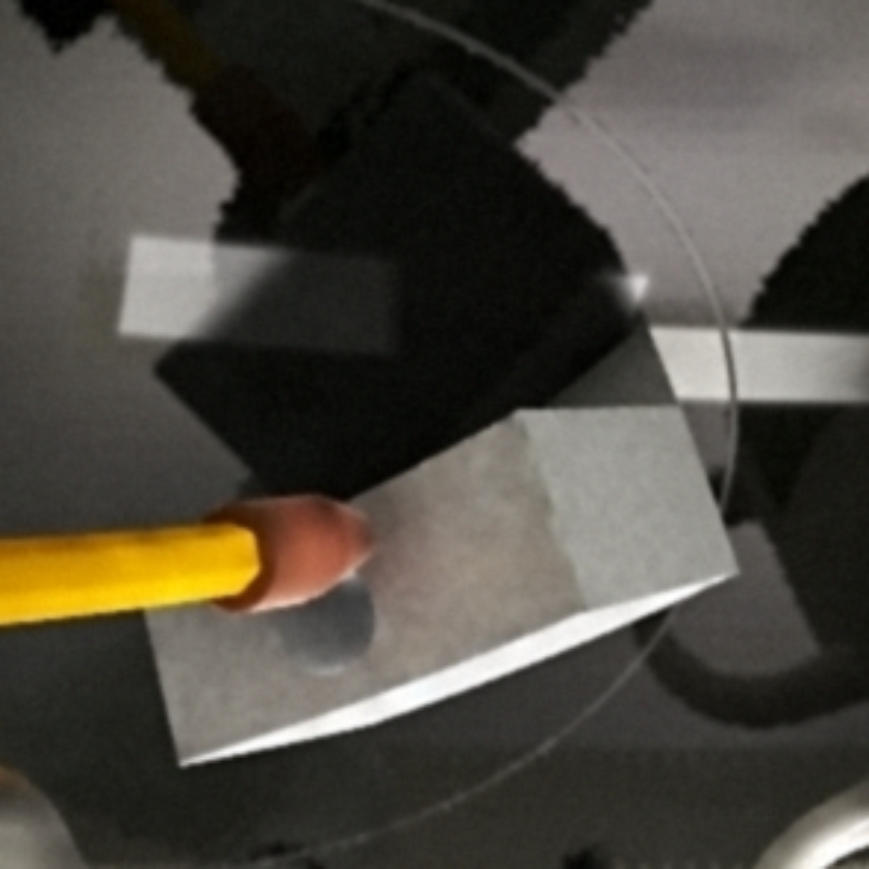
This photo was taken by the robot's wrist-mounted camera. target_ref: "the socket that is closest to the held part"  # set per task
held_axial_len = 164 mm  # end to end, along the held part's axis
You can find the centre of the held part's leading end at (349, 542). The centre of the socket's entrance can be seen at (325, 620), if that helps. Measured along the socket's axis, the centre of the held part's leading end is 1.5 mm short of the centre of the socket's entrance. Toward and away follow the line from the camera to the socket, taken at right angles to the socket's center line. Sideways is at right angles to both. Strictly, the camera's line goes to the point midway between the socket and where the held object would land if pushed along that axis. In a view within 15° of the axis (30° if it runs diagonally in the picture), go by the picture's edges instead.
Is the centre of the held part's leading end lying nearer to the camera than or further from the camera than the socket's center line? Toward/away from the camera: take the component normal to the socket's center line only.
nearer

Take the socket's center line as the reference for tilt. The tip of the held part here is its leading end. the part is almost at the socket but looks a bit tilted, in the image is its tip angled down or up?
its tip is angled up.

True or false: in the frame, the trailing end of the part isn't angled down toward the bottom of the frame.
False

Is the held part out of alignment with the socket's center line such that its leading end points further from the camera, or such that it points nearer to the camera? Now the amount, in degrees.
5.4° further

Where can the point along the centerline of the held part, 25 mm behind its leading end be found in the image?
(215, 560)

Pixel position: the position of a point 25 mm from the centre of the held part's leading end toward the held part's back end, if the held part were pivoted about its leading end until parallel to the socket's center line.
(198, 554)
